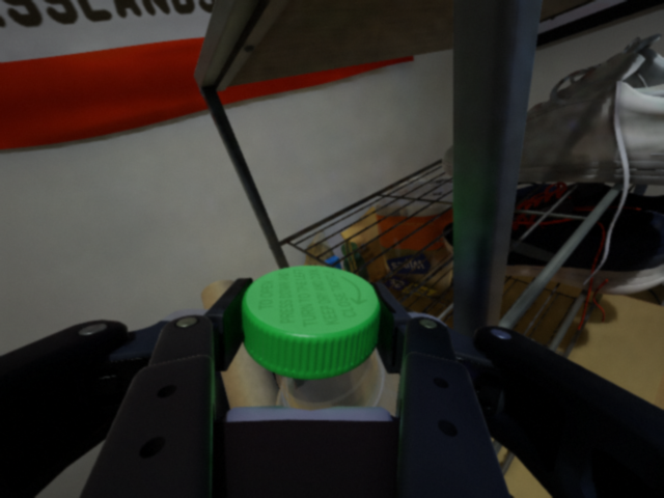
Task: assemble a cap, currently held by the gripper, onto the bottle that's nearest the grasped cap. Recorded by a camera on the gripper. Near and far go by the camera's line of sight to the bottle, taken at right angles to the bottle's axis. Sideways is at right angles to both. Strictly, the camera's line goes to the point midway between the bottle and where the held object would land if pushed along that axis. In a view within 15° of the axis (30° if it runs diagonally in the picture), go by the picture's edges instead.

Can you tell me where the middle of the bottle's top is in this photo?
[323, 351]
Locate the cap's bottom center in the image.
[312, 323]
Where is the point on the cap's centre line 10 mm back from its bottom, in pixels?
[312, 304]
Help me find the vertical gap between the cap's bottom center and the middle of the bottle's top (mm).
20.4 mm
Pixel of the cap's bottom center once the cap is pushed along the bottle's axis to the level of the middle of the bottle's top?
[323, 352]
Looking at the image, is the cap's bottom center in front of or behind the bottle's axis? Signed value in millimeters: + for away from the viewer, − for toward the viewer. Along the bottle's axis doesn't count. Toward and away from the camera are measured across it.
-0.6
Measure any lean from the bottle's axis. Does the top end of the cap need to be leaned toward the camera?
Yes
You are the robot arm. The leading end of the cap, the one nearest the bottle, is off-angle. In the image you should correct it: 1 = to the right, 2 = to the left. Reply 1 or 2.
1
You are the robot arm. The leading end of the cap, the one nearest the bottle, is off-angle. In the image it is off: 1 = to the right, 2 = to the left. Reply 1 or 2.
2
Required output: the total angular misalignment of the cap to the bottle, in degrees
20°
